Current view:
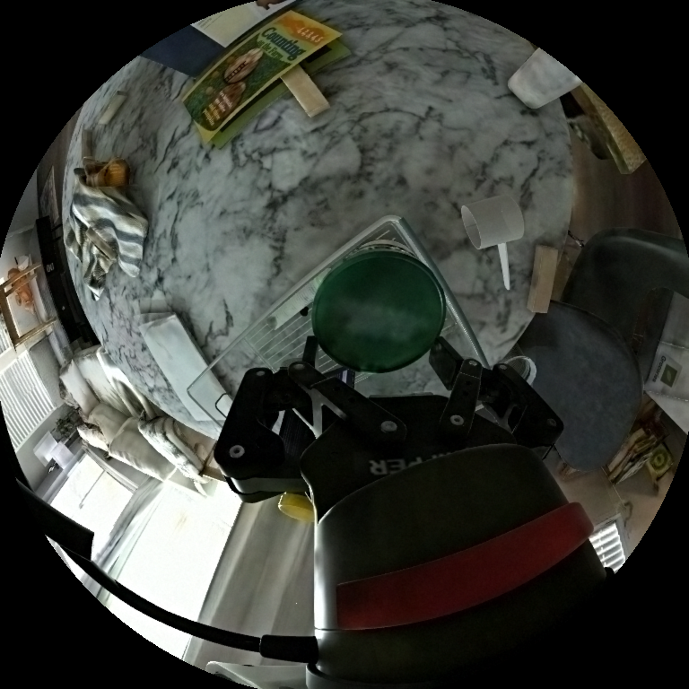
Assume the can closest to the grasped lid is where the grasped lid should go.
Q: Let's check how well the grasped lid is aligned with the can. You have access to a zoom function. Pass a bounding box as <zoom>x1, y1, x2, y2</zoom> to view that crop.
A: <zoom>280, 190, 530, 440</zoom>
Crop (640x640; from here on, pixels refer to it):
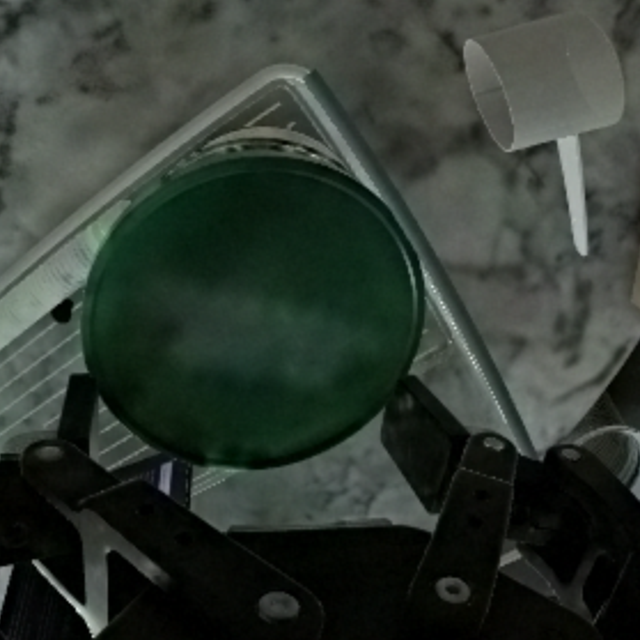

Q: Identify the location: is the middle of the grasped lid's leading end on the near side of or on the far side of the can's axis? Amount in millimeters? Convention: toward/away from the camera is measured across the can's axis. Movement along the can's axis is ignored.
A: Near side, 2 mm

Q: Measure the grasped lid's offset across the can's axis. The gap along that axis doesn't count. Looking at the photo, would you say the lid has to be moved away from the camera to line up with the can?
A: Yes

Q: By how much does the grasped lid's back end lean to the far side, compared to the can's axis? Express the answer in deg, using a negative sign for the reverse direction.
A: +5

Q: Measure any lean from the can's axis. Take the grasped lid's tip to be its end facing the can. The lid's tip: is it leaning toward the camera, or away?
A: toward

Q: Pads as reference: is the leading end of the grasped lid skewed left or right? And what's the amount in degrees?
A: 0°

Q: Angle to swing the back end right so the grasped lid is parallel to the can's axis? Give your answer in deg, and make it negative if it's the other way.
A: -13

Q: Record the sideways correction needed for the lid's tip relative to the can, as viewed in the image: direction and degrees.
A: Right, 13°
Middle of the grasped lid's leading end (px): [256, 323]
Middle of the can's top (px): [260, 273]
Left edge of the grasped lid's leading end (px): [79, 322]
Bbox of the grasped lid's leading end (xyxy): [81, 151, 417, 457]
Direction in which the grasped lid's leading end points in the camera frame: [-0.04, -0.57, 0.82]
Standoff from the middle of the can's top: 45 mm
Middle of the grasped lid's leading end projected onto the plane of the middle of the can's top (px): [261, 268]
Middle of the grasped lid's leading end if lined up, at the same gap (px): [254, 329]
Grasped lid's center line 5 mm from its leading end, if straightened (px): [255, 331]
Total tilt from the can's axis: 14°
